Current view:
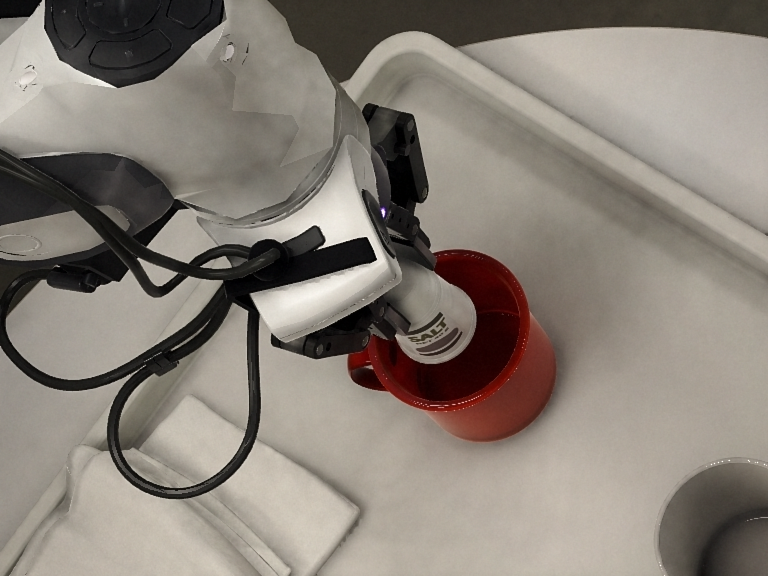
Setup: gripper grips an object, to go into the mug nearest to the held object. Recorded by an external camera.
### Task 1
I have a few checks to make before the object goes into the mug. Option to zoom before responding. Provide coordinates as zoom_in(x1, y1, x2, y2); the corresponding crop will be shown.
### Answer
zoom_in(280, 170, 610, 500)
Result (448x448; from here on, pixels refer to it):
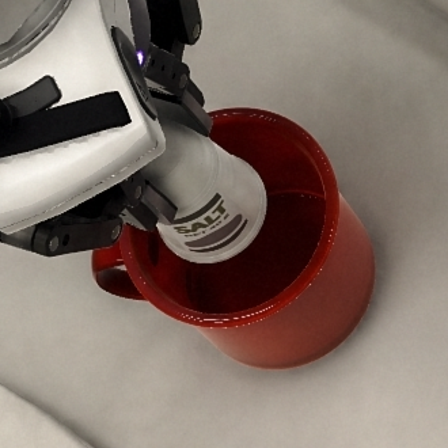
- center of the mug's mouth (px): x=227, y=214
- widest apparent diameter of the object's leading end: 116 px
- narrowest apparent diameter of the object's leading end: 102 px
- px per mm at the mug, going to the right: 2.4
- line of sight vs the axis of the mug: 27 deg
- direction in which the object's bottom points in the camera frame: [0.34, 0.34, 0.88]
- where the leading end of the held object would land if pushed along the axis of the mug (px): x=214, y=211
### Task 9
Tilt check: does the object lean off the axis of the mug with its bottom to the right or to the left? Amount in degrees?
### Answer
right, 1 deg
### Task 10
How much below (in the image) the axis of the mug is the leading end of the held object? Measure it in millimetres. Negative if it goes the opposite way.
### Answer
-2.0
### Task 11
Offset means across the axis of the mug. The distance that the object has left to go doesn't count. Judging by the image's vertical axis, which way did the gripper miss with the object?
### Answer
Up
